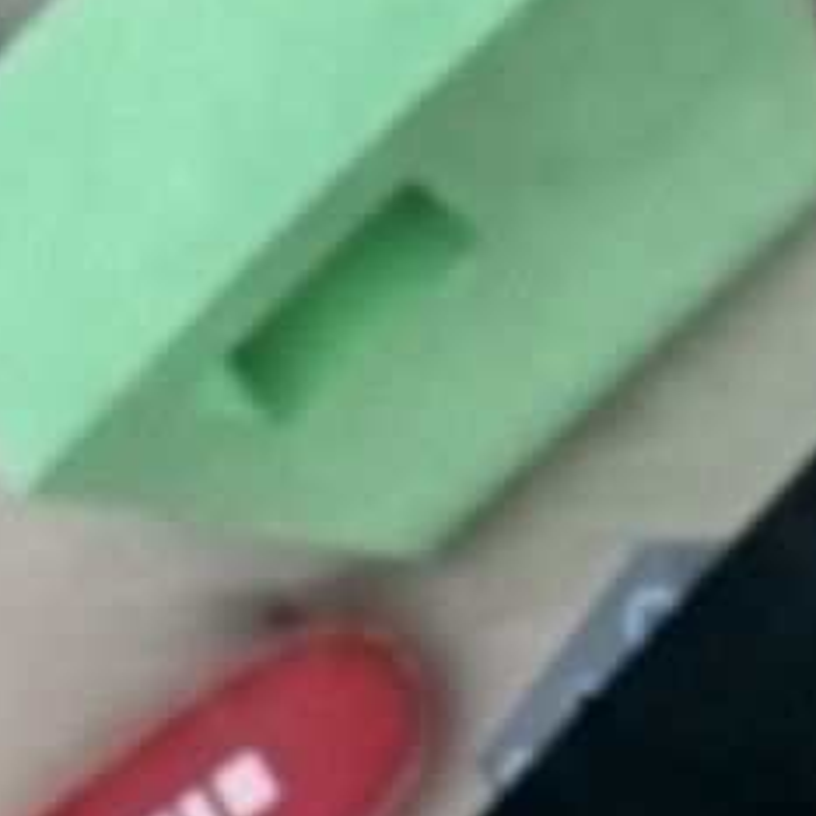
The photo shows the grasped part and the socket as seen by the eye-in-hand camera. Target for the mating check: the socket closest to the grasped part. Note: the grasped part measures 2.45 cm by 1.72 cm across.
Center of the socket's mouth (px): [339, 313]
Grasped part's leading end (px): [617, 645]
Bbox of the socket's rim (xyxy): [179, 175, 487, 431]
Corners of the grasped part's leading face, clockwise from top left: [641, 533], [766, 527], [598, 736], [465, 764]
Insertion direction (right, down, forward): [-0.63, -0.75, 0.22]
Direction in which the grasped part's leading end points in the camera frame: [-0.60, -0.69, 0.41]
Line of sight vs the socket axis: 64°
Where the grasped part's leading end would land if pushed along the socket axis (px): [342, 308]
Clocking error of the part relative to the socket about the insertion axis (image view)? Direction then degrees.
CCW 20 deg
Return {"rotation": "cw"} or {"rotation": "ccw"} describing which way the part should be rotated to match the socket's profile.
{"rotation": "cw"}
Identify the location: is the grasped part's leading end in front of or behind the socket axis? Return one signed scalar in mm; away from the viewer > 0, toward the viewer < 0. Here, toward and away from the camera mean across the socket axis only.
-0.4
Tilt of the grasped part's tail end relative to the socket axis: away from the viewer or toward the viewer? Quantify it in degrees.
Toward, 12°
